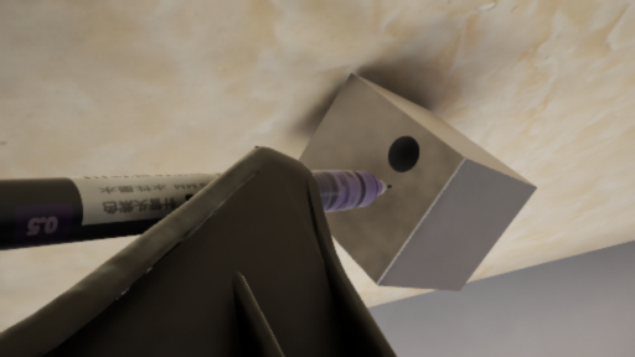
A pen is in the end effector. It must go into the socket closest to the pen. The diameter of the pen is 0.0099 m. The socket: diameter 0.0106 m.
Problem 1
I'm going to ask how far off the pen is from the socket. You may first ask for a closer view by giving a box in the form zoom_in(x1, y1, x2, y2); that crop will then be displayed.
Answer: zoom_in(290, 100, 470, 280)
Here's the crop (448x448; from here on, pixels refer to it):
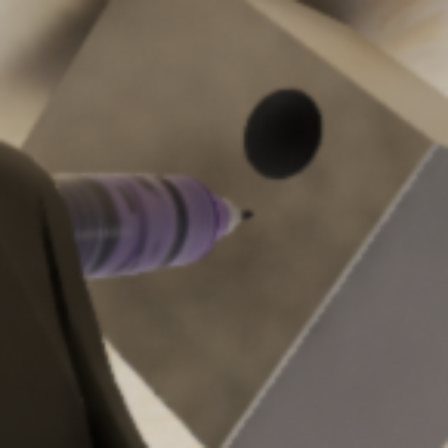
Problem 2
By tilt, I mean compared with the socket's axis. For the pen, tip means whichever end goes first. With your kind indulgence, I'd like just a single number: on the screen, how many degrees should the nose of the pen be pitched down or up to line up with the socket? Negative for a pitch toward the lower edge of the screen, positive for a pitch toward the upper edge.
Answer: -9°
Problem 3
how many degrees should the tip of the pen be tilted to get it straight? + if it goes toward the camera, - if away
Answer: +9°
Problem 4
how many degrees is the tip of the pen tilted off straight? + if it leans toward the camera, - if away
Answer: -9°
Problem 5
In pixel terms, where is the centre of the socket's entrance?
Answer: (282, 133)
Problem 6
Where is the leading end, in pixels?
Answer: (251, 214)
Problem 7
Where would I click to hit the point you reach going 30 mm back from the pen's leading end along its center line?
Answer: (98, 225)
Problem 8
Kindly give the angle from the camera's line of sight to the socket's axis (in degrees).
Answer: 36°
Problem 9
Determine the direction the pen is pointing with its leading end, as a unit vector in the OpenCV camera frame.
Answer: [0.59, -0.02, 0.81]
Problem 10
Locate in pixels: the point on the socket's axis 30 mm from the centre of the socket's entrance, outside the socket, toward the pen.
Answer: (112, 71)
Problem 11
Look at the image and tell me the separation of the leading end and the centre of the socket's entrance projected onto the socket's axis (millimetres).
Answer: 2 mm
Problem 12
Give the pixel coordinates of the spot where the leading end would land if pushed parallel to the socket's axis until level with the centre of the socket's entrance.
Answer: (262, 217)
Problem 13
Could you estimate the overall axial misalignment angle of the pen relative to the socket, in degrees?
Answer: 13°
